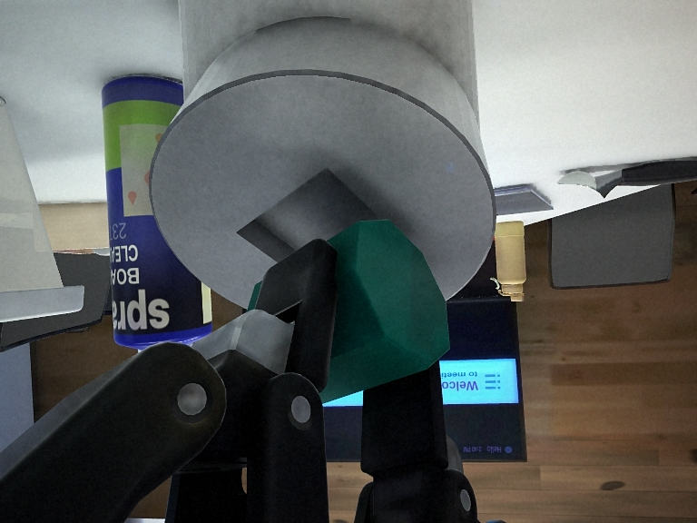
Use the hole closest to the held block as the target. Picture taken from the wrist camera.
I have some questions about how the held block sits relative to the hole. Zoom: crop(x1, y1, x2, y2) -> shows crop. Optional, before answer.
crop(150, 40, 580, 470)
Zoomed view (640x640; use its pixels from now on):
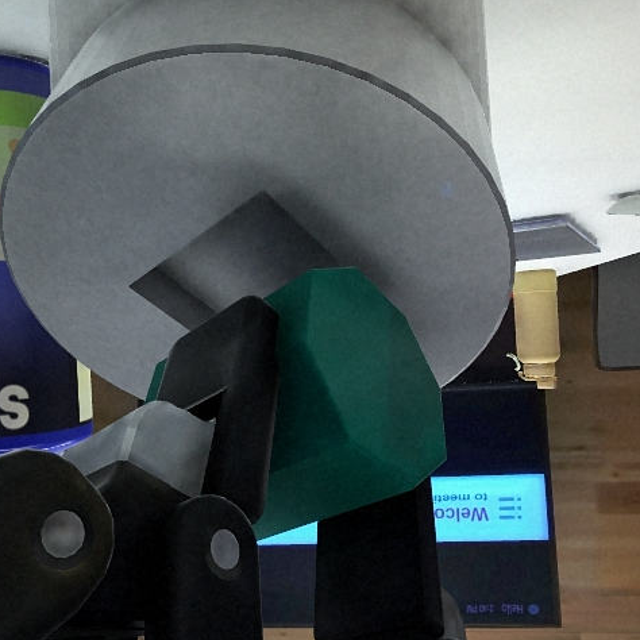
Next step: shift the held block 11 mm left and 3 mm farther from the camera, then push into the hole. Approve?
Yes. It's already straight, so go ahead.
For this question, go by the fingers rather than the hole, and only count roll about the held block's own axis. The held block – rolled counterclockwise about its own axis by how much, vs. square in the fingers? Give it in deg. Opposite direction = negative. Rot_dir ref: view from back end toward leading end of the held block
1
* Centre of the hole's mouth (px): (255, 295)
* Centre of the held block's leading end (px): (301, 334)
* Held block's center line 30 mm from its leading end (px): (287, 461)
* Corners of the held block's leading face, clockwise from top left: (202, 349), (350, 260), (410, 319), (262, 393)
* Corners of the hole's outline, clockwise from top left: (127, 286), (263, 189), (384, 304), (249, 373)
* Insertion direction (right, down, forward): [0.07, -0.74, 0.67]
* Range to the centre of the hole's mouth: 14.0 cm
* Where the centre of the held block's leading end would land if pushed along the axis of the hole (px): (305, 293)
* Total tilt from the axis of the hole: 2 deg
